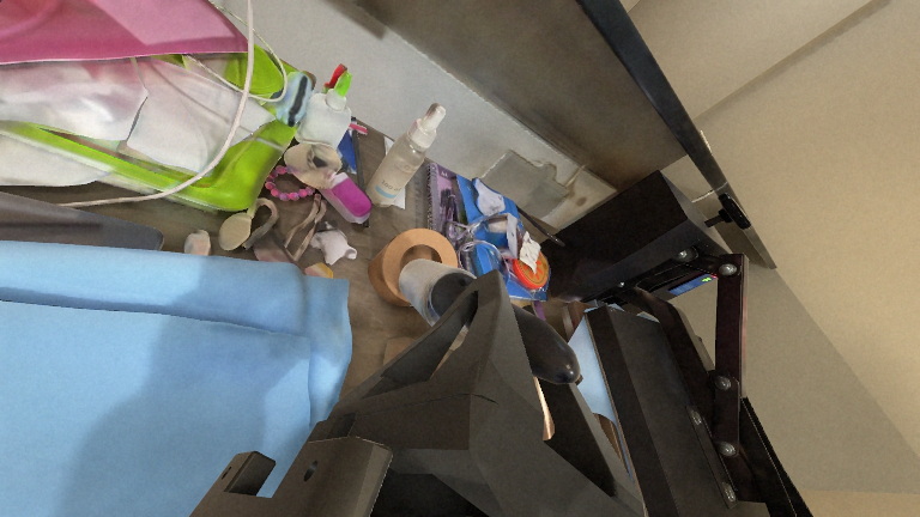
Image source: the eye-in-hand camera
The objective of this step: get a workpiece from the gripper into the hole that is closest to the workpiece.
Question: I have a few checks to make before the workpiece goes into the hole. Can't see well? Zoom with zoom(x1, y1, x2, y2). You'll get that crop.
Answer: zoom(340, 200, 480, 340)
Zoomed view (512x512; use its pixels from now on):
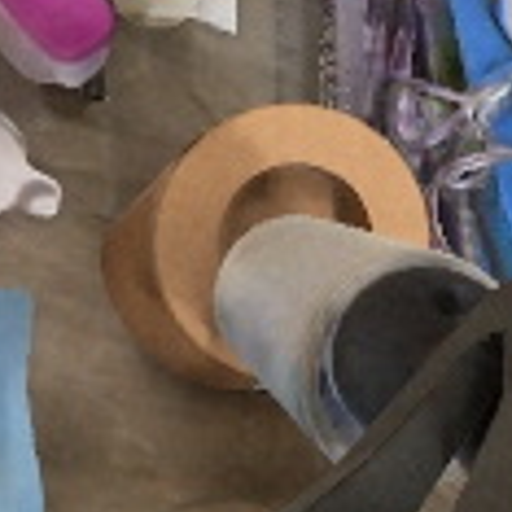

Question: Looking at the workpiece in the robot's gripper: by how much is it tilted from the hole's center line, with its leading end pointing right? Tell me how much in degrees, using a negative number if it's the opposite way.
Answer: -3

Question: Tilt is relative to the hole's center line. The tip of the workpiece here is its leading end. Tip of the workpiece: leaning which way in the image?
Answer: Left
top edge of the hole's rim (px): (297, 162)
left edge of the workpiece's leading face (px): (212, 298)

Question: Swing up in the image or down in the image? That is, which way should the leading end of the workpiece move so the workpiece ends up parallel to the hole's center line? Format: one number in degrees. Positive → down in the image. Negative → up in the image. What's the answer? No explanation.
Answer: 4

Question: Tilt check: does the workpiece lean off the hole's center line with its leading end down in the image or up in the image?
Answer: up

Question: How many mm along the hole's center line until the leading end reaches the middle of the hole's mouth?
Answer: Unclear from nearly end-on: probably 0 to 26 mm. A look from the side would help.
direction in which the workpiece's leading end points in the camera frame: [-0.35, -0.09, 0.93]
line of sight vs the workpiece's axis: 16°
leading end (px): (294, 295)
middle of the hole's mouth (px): (297, 242)

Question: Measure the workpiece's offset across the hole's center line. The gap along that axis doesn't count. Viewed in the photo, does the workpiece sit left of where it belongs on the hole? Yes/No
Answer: Yes

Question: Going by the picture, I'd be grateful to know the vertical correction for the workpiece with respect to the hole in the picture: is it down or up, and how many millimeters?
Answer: Up, 13 mm
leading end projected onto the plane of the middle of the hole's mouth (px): (286, 290)
